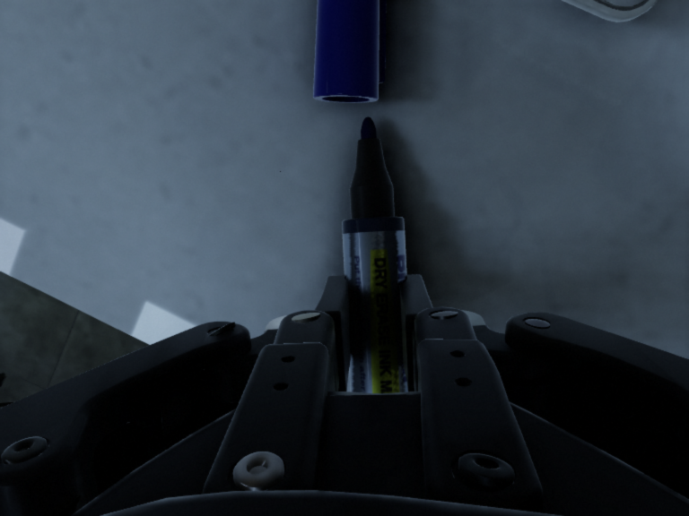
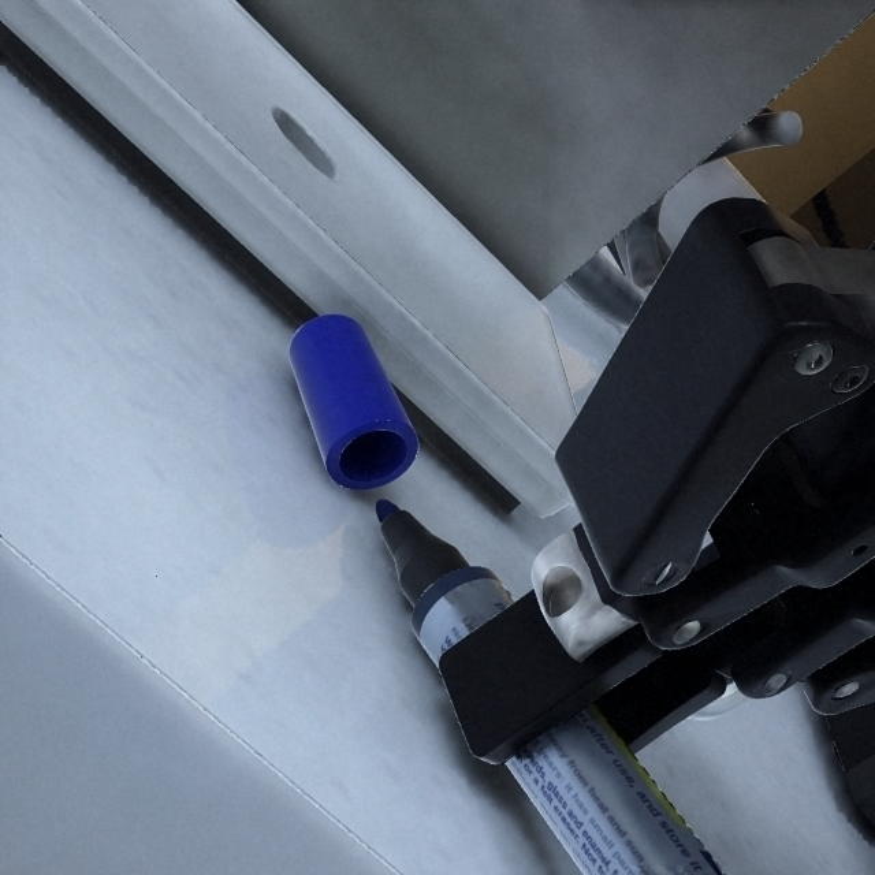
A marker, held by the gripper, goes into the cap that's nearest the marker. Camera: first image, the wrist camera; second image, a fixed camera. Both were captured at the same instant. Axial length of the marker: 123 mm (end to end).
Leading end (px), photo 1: (367, 116)
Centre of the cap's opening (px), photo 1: (345, 99)
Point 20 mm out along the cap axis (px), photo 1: (343, 170)
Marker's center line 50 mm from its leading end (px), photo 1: (376, 284)
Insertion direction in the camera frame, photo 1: [0.03, -0.98, -0.19]
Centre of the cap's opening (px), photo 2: (373, 456)
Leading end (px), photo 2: (379, 501)
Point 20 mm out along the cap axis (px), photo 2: (403, 529)
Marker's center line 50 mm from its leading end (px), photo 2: (507, 675)
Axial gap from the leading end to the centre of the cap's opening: 4.2 mm
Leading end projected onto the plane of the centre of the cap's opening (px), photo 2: (373, 486)
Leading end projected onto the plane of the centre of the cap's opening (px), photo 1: (368, 101)
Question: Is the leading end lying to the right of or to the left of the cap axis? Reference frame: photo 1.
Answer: Right
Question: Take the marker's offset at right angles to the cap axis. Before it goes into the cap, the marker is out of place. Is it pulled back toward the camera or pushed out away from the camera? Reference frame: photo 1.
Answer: Pushed out
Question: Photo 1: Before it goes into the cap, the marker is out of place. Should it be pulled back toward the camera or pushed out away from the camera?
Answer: Pulled back
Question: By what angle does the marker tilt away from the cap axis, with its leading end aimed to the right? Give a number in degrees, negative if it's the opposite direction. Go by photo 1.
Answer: -5
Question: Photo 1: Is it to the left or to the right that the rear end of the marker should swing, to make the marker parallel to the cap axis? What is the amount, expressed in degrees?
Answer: Left, 5°
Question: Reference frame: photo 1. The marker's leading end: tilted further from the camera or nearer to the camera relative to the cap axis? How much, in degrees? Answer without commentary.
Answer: Further, 10°
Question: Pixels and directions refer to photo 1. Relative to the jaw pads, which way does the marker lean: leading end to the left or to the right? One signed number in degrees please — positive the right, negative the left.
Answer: -1
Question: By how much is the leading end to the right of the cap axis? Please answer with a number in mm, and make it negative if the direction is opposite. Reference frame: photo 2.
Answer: -2.3
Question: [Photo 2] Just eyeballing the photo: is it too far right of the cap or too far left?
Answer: It's too far left.
